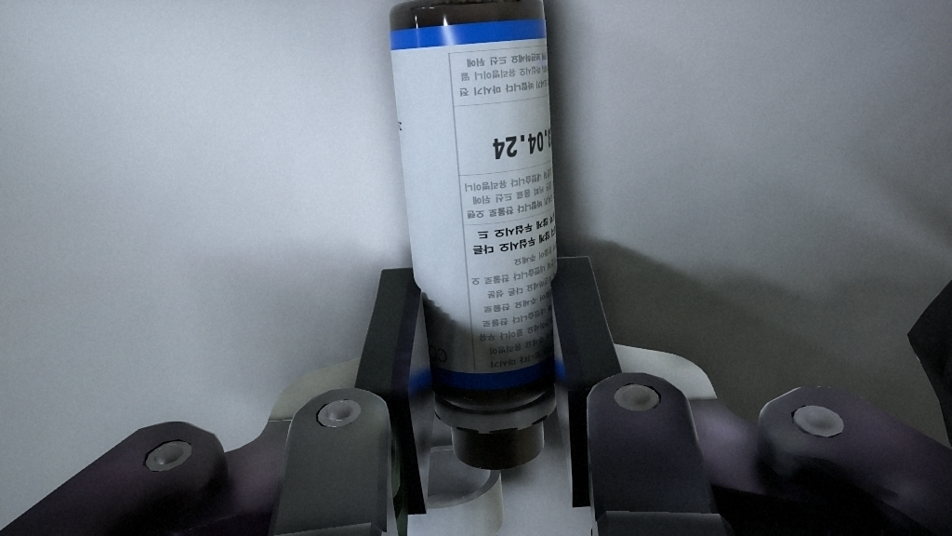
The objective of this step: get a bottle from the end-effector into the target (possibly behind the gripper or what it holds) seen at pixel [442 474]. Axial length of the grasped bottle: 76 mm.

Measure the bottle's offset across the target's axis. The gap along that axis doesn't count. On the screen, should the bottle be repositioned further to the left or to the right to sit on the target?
It should be repositioned further to the left.

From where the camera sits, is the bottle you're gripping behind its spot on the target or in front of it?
In front

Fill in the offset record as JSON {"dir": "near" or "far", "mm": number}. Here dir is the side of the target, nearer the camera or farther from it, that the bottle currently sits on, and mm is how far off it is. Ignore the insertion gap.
{"dir": "near", "mm": 2.4}

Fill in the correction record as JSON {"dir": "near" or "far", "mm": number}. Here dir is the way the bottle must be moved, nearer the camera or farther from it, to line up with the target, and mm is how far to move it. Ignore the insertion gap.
{"dir": "far", "mm": 2.4}
